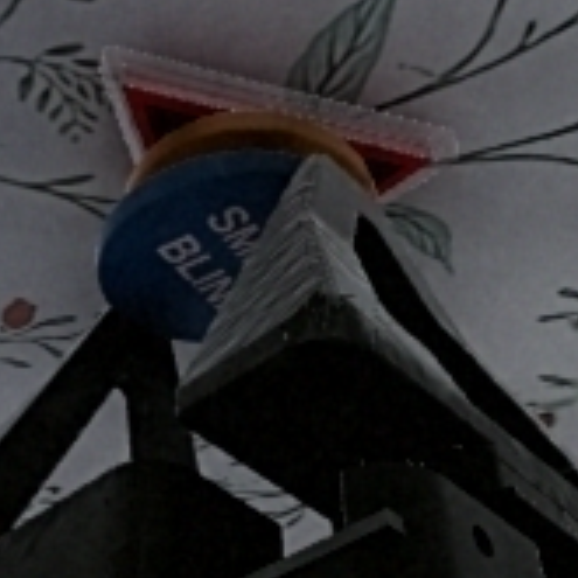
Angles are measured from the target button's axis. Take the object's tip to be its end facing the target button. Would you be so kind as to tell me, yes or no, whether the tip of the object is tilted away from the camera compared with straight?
No
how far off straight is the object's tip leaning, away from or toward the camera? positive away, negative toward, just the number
-8°
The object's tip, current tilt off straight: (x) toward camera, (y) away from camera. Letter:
x
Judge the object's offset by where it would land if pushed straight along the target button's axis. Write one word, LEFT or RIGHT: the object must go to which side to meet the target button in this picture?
RIGHT
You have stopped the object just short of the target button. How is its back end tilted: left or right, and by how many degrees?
Right, 8°
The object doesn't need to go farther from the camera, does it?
Yes, it does.
